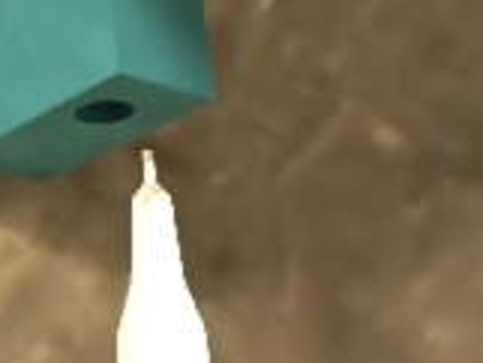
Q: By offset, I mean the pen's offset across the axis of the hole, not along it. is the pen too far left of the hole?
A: no

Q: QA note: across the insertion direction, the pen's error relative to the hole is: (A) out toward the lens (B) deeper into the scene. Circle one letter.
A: B

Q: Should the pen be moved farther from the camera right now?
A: No

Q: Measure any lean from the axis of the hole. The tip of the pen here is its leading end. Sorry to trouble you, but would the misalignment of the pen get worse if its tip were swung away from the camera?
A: No

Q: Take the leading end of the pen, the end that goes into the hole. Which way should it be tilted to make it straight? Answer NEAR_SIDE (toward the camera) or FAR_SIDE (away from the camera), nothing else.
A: FAR_SIDE
